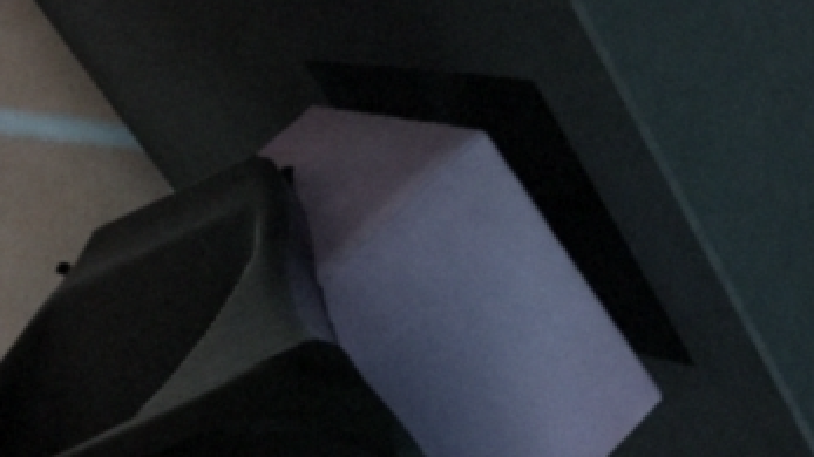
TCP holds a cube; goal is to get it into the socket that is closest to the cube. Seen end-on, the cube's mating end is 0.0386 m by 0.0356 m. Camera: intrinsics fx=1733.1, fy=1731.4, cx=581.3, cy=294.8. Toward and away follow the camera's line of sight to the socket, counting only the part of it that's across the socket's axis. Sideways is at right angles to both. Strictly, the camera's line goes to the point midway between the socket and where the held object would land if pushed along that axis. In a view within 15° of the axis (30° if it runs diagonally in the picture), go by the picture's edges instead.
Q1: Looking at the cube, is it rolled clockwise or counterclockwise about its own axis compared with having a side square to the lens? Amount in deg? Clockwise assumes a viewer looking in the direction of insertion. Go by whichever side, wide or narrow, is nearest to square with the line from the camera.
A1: Clockwise, 26°

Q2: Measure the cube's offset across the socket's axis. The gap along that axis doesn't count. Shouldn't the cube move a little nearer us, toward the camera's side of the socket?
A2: Yes

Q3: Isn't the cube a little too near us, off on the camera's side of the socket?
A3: No

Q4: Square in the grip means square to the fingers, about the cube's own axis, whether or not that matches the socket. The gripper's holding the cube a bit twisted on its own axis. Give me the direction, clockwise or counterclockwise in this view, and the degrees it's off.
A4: Counterclockwise, 8°

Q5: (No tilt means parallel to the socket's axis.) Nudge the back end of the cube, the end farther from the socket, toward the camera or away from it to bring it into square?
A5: Toward the camera

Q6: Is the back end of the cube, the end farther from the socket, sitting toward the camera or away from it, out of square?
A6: Away from it

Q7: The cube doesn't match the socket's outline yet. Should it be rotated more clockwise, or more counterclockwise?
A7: It should be rotated more clockwise.

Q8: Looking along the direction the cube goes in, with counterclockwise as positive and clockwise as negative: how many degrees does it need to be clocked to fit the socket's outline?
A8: -5°

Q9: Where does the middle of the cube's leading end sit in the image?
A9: (484, 241)

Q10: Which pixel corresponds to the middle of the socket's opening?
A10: (492, 209)

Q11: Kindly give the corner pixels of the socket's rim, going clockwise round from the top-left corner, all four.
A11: (298, 58), (533, 78), (697, 368), (461, 308)

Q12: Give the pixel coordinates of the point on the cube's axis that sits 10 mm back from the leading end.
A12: (418, 304)

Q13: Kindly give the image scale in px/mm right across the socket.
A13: 9.5

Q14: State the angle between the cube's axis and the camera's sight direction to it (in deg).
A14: 71°

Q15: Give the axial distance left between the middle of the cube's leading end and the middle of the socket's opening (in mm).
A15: 2.2 mm

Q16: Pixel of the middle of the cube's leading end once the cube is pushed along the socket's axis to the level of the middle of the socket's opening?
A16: (497, 227)
